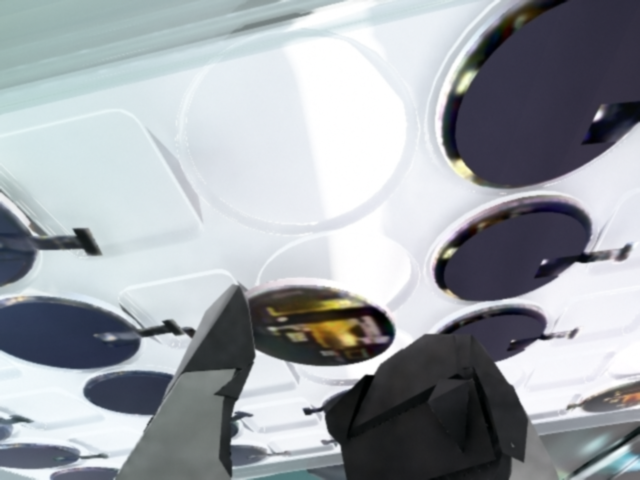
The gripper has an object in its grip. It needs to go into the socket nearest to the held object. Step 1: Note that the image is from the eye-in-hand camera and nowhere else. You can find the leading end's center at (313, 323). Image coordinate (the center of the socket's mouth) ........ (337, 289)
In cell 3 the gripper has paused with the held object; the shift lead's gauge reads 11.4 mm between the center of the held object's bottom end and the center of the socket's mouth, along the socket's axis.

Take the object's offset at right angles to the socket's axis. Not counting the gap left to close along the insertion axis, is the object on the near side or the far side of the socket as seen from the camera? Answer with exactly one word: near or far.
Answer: near
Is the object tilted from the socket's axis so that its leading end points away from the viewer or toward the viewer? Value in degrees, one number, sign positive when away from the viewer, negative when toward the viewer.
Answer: -1
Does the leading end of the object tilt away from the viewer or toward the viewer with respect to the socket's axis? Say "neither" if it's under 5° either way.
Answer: neither
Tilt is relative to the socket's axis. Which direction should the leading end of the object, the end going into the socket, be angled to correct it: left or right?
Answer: left
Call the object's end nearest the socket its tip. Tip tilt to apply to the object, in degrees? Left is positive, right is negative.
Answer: +10°
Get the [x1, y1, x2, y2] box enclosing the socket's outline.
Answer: [257, 236, 417, 330]
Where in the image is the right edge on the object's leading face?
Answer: (395, 326)
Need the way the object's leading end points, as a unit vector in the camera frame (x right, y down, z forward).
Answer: [0.08, -0.76, 0.65]
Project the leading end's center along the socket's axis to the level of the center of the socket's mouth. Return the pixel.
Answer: (310, 290)
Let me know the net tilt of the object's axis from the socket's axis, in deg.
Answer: 10°
